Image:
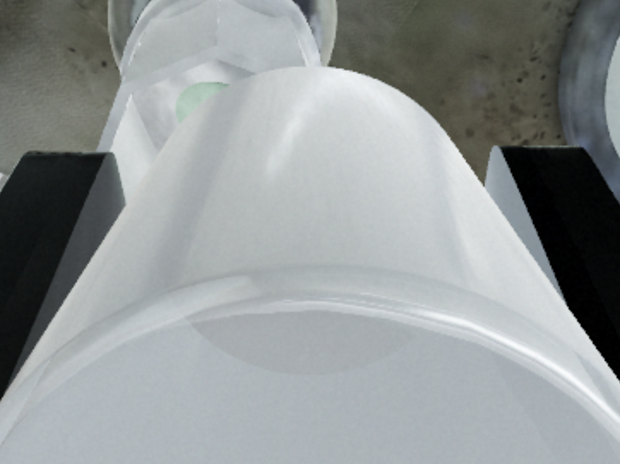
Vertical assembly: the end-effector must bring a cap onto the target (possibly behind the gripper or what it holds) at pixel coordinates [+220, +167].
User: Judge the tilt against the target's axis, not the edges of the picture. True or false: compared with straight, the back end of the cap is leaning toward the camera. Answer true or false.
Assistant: true
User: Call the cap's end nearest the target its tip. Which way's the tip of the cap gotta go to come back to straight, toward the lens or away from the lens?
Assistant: Toward
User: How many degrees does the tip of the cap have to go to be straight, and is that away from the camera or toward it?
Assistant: 10°, toward the camera
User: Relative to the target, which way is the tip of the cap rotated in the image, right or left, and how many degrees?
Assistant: Right, 6 degrees
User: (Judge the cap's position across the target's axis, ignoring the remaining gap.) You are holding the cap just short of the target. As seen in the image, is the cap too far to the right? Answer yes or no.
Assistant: Yes
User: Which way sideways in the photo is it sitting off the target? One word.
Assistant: right
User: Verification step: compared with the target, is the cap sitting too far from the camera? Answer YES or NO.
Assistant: YES
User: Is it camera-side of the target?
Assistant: No.
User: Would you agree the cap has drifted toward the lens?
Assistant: No
